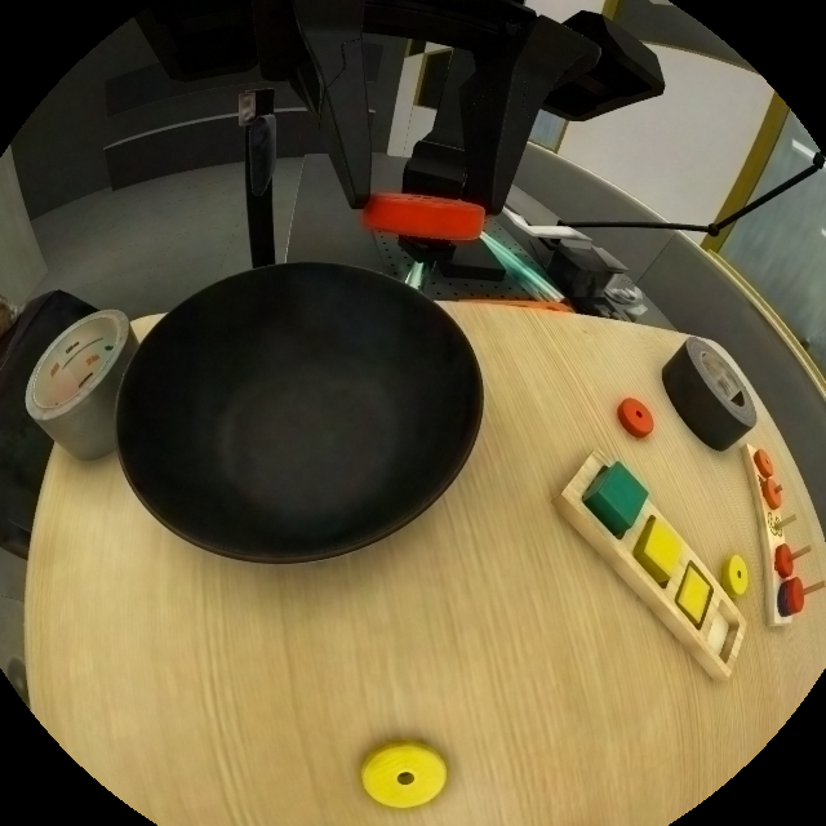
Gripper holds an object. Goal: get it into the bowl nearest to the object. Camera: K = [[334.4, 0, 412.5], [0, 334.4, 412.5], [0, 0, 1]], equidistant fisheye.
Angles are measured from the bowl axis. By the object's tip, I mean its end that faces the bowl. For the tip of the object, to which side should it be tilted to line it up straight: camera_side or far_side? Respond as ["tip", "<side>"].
["tip", "far_side"]
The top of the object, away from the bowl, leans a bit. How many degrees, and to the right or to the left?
2° to the left
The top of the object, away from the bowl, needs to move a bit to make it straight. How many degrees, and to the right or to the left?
2° to the right
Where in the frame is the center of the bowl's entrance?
[290, 356]
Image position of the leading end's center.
[421, 228]
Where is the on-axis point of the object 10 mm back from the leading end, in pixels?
[424, 197]
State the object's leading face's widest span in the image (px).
119 px
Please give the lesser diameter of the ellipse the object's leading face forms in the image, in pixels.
16 px
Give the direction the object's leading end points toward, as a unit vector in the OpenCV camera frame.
[-0.10, 0.77, 0.64]
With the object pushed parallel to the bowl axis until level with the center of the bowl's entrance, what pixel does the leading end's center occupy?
[393, 366]
